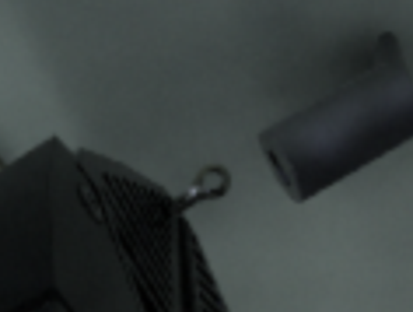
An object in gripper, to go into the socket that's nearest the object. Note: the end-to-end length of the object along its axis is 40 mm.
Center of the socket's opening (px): (279,167)
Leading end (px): (228,170)
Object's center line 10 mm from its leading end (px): (183,201)
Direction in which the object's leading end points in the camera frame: [0.82, -0.57, 0.04]
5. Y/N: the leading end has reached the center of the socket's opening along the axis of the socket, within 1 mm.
No
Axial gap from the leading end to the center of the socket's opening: 8.6 mm
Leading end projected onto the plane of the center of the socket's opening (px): (268,148)
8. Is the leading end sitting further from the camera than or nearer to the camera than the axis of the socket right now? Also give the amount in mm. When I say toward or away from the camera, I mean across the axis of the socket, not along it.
Hard to tell from this view: probably between 4.0 mm nearer and 9.0 mm further. A closer look or another angle would help.
